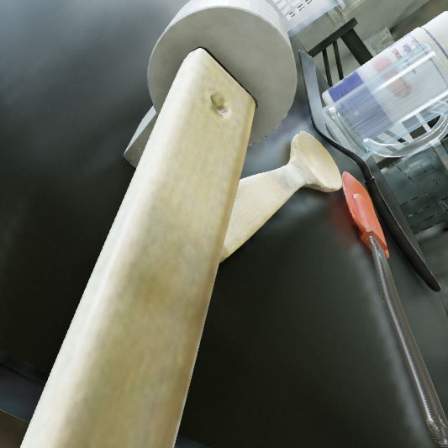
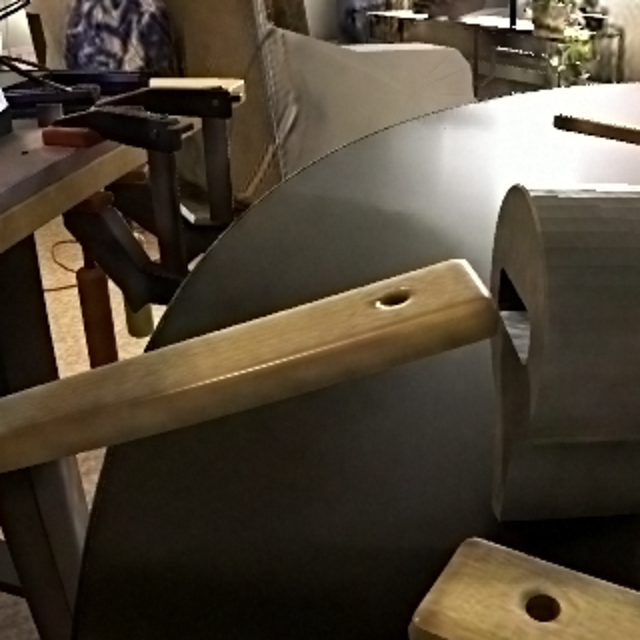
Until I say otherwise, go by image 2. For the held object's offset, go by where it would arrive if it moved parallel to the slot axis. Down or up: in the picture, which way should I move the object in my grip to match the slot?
down
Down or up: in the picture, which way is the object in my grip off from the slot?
up
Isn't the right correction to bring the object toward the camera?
Yes
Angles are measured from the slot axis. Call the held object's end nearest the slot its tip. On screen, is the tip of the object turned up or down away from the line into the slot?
up
